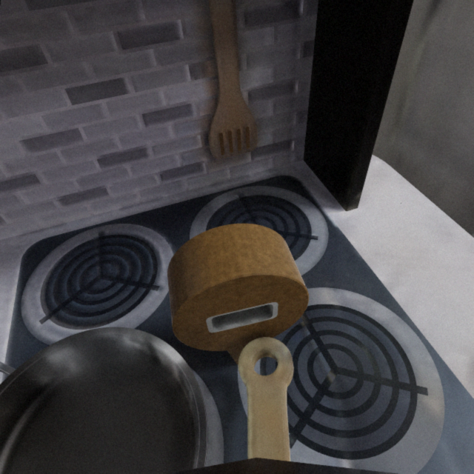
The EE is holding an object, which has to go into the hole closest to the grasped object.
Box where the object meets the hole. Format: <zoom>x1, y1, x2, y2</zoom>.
<zoom>170, 234, 410, 474</zoom>
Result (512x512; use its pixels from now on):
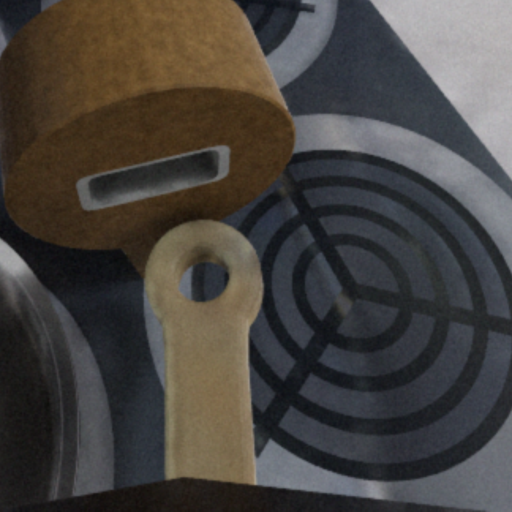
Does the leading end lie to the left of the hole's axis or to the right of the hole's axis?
right
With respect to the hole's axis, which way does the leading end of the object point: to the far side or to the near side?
far side
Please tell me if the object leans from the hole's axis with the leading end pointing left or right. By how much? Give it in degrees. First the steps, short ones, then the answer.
Leading end at (202, 226)
50 mm back along its center line: (209, 459)
If it were straight, that would be at (270, 452)
The difference has a component of 60.2 px left
At about 4.95 px/mm, that's 60.2 / 4.95 = 12.2 mm
Its tail end leans asin(12.2 / 50) = 14° that way, so its leading end points right
Answer: 14° right
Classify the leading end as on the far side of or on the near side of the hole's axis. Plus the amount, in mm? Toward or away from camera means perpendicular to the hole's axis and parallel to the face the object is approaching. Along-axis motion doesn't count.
22.0 mm to the far side
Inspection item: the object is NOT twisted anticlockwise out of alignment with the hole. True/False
False
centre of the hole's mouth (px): (155, 178)
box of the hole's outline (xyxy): [88, 150, 219, 205]
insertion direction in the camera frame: [-0.22, -0.71, 0.67]
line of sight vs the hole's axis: 61°
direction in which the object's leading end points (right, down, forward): [0.03, -0.72, 0.69]
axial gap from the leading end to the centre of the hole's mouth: 4.4 mm
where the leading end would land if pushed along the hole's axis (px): (197, 210)
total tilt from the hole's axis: 14°
